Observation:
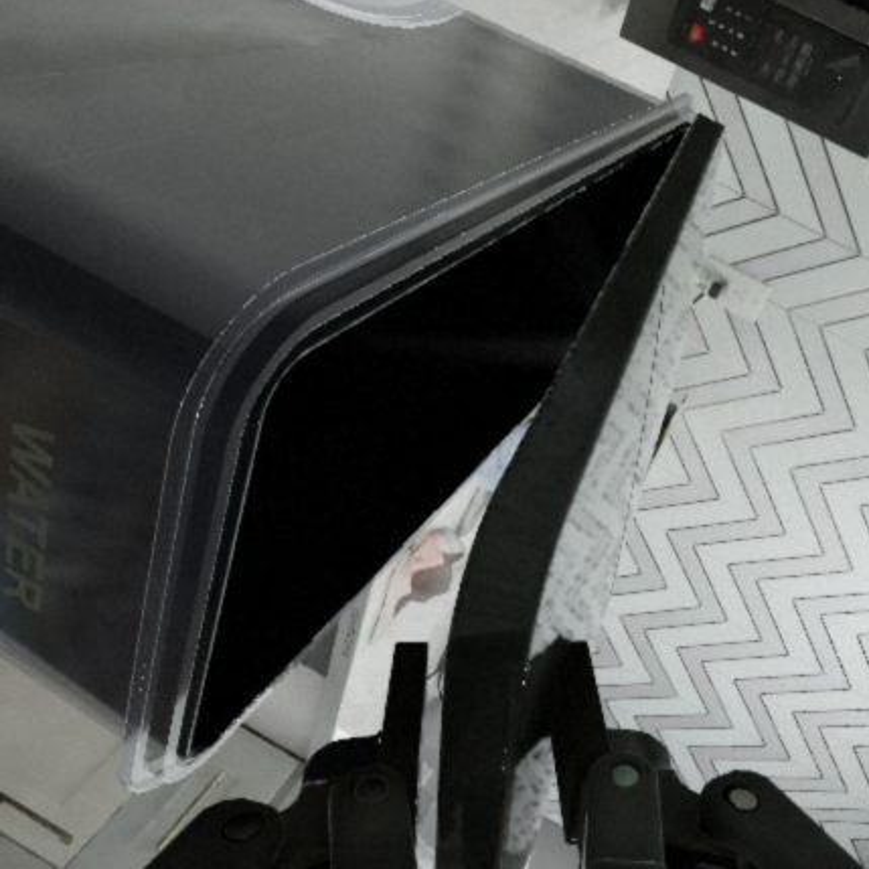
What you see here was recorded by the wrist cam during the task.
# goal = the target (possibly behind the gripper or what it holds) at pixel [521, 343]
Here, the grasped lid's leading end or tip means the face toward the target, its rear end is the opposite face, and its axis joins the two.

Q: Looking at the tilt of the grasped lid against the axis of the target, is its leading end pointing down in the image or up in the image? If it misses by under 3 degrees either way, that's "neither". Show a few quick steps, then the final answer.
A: Leading end at [608, 411]
10 mm back along its center line: [638, 418]
If it were straight, that would be at [635, 426]
The difference has a component of 8.1 px up in the image
At about 3.09 px/mm, that's 8.1 / 3.09 = 2.6 mm
Its rear end leans asin(2.6 / 10) = 15° that way, so its leading end points down in the image
Answer: Down
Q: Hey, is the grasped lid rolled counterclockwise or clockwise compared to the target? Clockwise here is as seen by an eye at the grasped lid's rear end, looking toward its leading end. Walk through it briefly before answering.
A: Across its leading end, its midline runs from [585, 562] to [638, 220]
Matched to the target, that would run from [582, 570] to [641, 215]
So it's rolled about 4° counterclockwise
Answer: Counterclockwise
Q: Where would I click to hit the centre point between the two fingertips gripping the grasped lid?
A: [492, 677]
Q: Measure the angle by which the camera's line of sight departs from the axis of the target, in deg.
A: 77 degrees
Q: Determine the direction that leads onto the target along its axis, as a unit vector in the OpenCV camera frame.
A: [-0.88, -0.47, 0.08]
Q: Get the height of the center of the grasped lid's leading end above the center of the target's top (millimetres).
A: 35.9 mm
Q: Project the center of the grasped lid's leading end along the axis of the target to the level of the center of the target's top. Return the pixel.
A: [512, 360]
